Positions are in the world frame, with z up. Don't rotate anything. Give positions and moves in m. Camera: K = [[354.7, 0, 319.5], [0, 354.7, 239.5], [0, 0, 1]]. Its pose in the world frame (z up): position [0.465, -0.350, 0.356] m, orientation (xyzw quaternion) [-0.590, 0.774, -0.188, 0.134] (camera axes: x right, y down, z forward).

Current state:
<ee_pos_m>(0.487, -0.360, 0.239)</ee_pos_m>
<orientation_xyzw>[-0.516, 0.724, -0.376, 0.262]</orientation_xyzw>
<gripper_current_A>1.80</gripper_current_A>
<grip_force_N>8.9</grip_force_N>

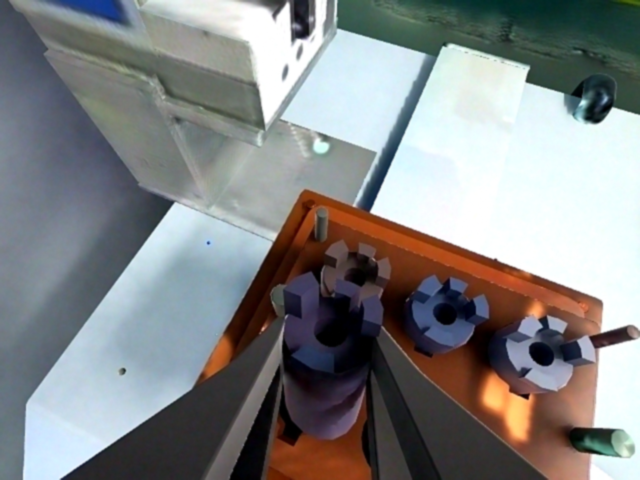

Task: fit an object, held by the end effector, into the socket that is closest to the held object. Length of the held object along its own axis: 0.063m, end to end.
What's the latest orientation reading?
[-0.516, 0.724, -0.376, 0.262]
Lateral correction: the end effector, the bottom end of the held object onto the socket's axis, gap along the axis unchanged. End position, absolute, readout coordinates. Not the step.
(0.490, -0.352, 0.239)
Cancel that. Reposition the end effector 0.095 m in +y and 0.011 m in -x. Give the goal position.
(0.476, -0.265, 0.239)
